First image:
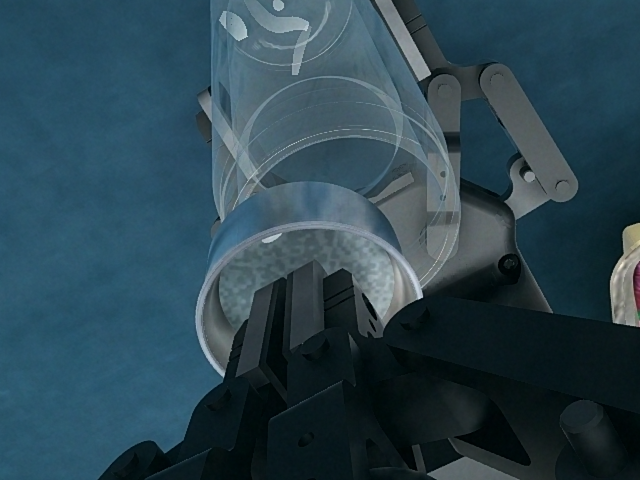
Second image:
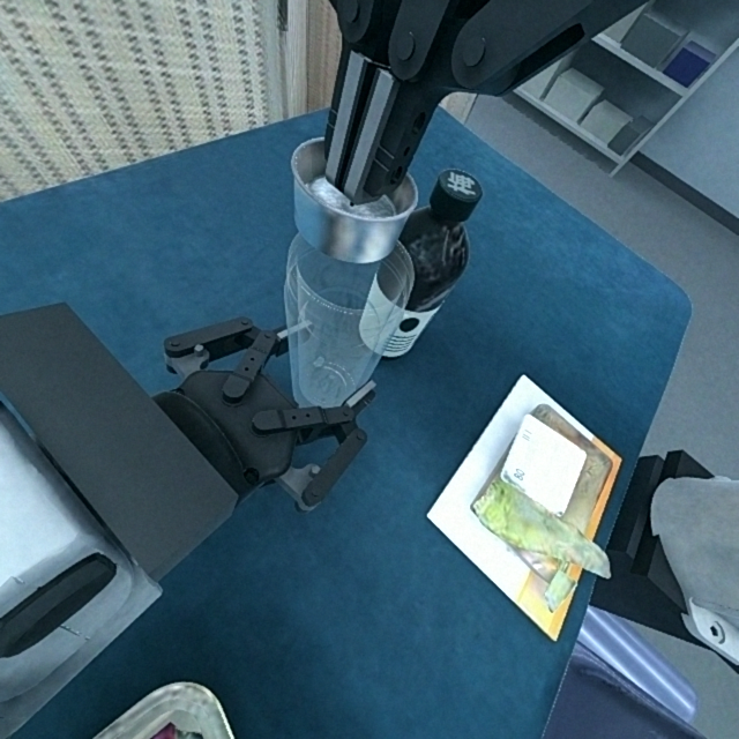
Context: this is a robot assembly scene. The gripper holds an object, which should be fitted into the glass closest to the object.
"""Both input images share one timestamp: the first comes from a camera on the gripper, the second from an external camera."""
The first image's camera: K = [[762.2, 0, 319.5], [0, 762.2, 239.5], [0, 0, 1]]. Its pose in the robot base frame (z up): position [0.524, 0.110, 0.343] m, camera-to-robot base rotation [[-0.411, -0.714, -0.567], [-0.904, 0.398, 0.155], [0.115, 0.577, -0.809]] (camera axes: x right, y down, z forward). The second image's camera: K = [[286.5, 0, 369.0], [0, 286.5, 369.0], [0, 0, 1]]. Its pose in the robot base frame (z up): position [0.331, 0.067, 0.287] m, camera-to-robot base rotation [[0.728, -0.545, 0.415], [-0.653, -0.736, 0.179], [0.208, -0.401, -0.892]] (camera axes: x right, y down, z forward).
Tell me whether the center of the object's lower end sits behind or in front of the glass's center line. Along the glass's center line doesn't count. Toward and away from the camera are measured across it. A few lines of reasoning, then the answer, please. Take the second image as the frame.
The second image: leading end at [347, 224], glass at [354, 261]
The first image: leading end at [304, 266], glass at [345, 231]
Let g be the gap along the axis, d the offset away from the second image's camera, and s the offset to the right in the second image
s ≈ -6.3 mm
In the second image it looks 14.9 mm out along the axis: 0.71 g + 0.7 d + 0.02 s = 14.9
In the first image it looks 5.9 mm out along the axis: 0.59 g - 0.48 d - 0.65 s = 5.9
Solving: g = 11.2 mm, d = 10.1 mm
Final answer: behind
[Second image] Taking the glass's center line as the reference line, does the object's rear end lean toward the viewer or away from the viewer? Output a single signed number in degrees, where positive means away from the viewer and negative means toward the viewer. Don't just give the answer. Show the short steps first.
Leading end at [347, 224]
10 mm back along its center line: [352, 204]
If it were straight, that would be at [350, 204]
The difference has a component of 0.9 px away from the viewer
At about 1.55 px/mm, that's 0.9 / 1.55 = 0.6 mm
Its rear end leans asin(0.6 / 10) = 3° that way, so its leading end points toward the viewer
Final answer: 3
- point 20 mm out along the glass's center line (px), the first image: [357, 279]
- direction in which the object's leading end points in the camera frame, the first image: [-0.08, -0.52, 0.85]
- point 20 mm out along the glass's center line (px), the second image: [361, 226]
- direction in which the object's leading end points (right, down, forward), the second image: [-0.26, 0.44, 0.86]
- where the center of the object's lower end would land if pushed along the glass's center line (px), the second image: [344, 244]
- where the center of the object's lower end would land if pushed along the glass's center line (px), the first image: [300, 240]
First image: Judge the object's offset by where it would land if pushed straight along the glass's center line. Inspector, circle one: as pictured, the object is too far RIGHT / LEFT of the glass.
Left
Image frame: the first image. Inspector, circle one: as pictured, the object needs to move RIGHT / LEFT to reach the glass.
Right
